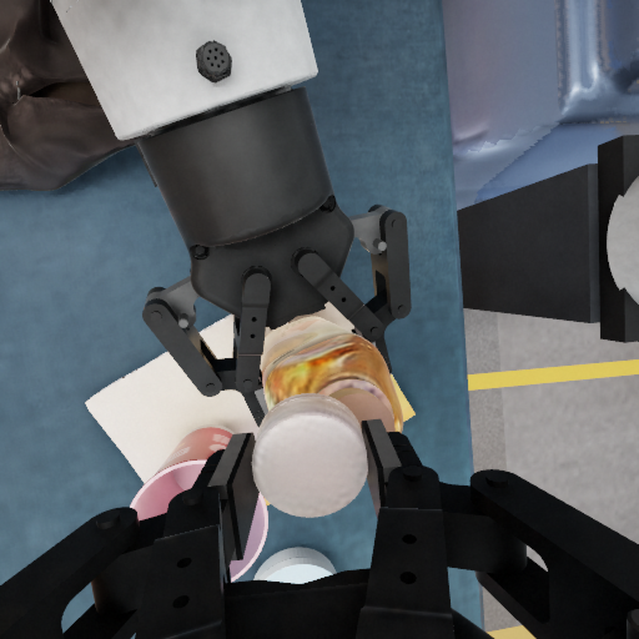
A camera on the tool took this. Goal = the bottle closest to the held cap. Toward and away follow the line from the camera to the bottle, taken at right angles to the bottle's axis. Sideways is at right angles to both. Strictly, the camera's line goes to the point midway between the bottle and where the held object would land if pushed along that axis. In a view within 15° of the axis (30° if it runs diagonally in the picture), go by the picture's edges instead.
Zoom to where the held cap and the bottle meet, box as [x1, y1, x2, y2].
[120, 340, 410, 630]
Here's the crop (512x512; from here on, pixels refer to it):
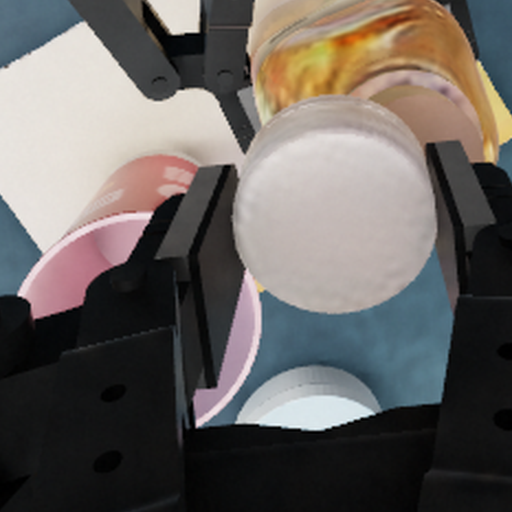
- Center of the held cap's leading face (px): (335, 180)
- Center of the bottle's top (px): (416, 167)
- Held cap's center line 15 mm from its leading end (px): (335, 221)
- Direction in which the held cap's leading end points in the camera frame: [-0.02, -0.23, 0.97]
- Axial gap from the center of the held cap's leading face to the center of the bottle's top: 5.5 mm
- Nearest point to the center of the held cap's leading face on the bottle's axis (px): (422, 177)
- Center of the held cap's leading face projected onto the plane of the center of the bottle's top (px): (331, 171)
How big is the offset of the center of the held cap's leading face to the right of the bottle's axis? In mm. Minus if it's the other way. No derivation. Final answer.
-16.6
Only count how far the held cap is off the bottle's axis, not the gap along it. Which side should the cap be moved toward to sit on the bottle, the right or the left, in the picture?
right
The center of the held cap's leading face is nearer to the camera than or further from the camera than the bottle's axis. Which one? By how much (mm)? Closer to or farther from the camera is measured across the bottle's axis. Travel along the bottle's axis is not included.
Nearer, 8.7 mm
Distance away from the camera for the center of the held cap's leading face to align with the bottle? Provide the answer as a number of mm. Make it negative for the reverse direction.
8.7
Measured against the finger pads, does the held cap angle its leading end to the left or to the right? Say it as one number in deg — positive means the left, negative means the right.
0
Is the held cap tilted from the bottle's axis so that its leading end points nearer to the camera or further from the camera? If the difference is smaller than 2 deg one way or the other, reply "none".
Nearer
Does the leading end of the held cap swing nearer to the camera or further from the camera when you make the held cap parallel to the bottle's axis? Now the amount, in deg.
Further, 4 deg
